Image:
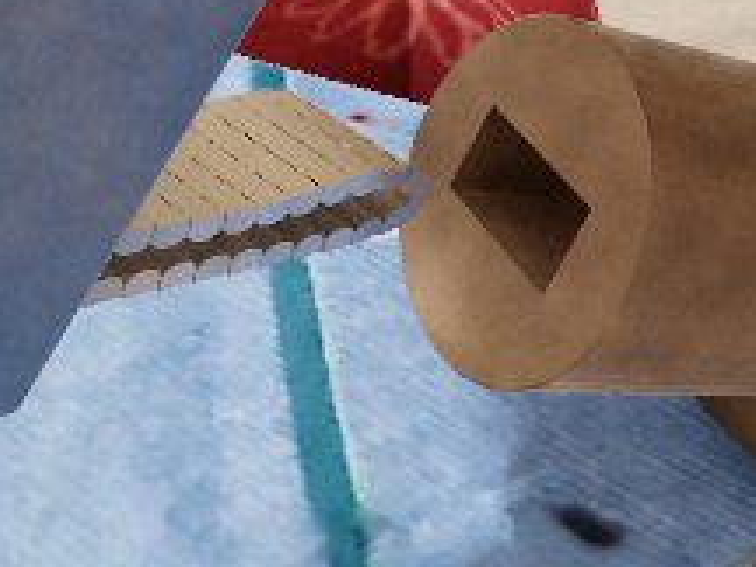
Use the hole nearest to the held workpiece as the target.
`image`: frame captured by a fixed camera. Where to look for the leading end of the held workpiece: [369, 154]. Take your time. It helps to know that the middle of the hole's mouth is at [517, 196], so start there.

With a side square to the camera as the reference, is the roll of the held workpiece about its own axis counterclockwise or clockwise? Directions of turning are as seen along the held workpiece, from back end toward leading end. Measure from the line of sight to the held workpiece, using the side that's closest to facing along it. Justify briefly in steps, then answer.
Across its leading end, its midline runs from [363, 175] to [375, 134]
Square to the camera, that would run from [372, 177] to [366, 132]
So it's rolled about 33° clockwise
So: clockwise
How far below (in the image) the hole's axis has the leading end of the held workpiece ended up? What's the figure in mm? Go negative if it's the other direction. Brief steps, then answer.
Leading end at [369, 154], hole at [517, 196]
Gap along the axis ≈ 21.2 mm
Pushed straight in, it lands at [523, 177]
Its miss has a component of 20.2 px up in the image
Scale that way ≈ 9.15 px/mm
Offset = 20.2 / 9.15 = 2.2 mm
So: -2.2
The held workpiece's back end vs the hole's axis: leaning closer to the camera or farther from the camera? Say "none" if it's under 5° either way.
closer
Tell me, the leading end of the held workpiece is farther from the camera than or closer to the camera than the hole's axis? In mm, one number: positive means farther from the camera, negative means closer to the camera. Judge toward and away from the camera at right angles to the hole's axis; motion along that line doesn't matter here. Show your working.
Leading end at [369, 154], hole at [517, 196]
Gap along the axis ≈ 21.2 mm
Pushed straight in, it lands at [523, 177]
Its miss has a component of 2.6 px closer to the camera
Scale that way ≈ 6.04 px/mm
Offset = 2.6 / 6.04 = 0.4 mm
So: -0.4
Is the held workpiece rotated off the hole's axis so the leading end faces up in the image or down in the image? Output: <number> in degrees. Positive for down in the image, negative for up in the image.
-13
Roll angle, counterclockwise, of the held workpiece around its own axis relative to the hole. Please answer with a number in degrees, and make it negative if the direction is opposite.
7
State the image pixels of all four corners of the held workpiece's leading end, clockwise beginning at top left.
[317, 96], [437, 174], [424, 215], [305, 136]
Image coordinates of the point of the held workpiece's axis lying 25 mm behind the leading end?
[167, 189]
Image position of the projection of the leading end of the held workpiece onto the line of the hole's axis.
[363, 176]
